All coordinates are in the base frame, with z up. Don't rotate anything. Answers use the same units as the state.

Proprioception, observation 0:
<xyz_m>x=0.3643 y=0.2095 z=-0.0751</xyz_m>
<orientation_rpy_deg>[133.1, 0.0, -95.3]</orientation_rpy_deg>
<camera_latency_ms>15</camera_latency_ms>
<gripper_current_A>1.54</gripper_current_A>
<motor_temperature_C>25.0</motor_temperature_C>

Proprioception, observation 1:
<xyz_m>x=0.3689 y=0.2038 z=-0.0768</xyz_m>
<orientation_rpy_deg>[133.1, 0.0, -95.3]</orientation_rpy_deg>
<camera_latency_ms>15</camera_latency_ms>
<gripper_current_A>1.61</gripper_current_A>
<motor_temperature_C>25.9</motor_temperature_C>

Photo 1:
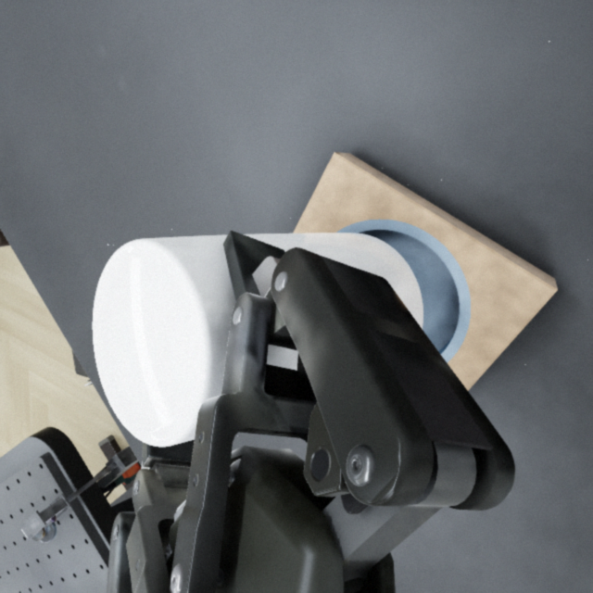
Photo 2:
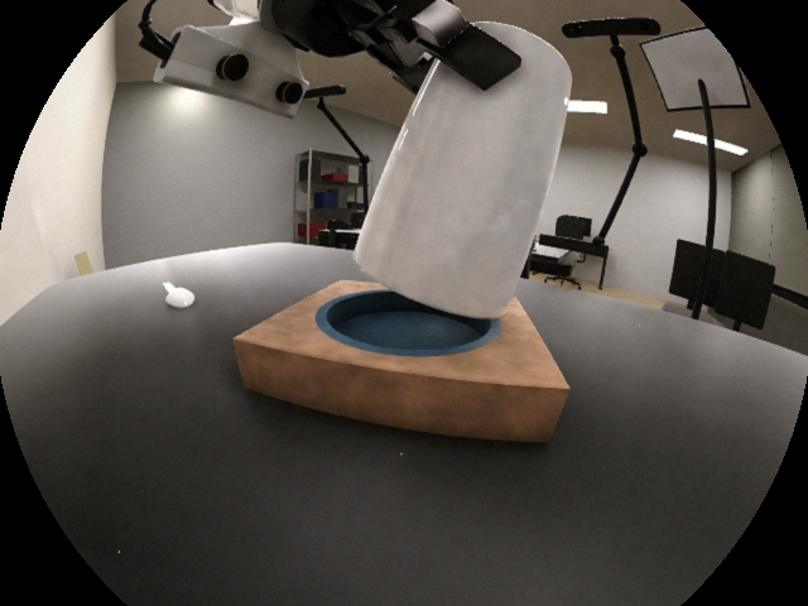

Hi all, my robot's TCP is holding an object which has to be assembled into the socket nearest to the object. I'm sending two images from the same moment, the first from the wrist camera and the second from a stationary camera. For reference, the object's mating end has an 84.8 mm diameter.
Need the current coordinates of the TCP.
x=0.3689 y=0.2038 z=-0.0768
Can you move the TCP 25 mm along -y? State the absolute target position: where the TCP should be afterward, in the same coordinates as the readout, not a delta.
x=0.3689 y=0.1788 z=-0.0768
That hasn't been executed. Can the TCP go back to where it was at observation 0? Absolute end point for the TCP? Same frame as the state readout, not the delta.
x=0.3643 y=0.2095 z=-0.0751
